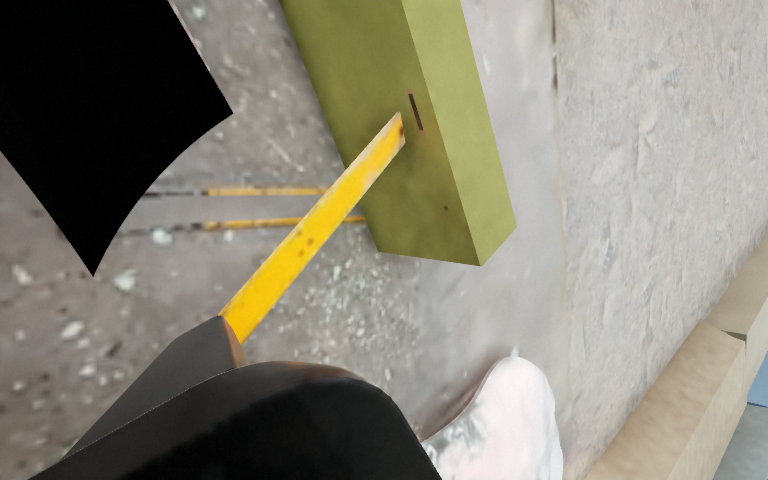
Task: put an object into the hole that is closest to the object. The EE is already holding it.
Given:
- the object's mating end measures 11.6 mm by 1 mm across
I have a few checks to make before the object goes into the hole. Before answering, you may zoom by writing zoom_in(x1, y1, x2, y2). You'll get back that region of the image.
zoom_in(290, 70, 450, 230)
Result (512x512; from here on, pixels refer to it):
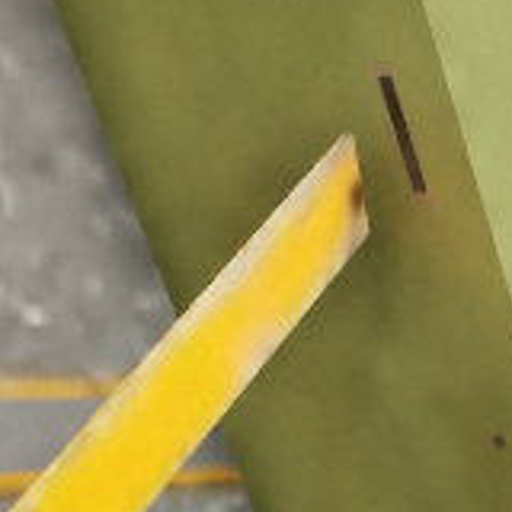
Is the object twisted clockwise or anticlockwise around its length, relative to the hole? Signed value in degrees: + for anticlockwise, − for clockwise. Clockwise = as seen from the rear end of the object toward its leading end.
-14
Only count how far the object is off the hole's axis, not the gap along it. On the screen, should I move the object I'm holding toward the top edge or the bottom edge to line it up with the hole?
top
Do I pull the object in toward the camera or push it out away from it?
Pull it in toward the camera, 6 mm.
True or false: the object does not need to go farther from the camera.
True
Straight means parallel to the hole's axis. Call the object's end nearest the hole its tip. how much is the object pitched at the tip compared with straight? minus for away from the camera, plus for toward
-8°
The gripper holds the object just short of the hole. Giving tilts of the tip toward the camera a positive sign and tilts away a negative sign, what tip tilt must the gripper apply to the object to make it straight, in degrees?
+8°
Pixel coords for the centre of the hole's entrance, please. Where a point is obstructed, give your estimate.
(402, 135)
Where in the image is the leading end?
(358, 182)
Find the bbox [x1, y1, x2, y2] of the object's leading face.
[345, 131, 370, 232]
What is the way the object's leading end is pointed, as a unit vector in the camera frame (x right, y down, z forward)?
[0.43, -0.63, 0.64]
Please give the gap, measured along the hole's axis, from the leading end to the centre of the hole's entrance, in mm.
3
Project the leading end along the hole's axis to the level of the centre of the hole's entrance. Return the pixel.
(374, 170)
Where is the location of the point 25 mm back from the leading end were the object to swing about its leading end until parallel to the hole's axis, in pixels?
(197, 298)
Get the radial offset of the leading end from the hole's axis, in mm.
6
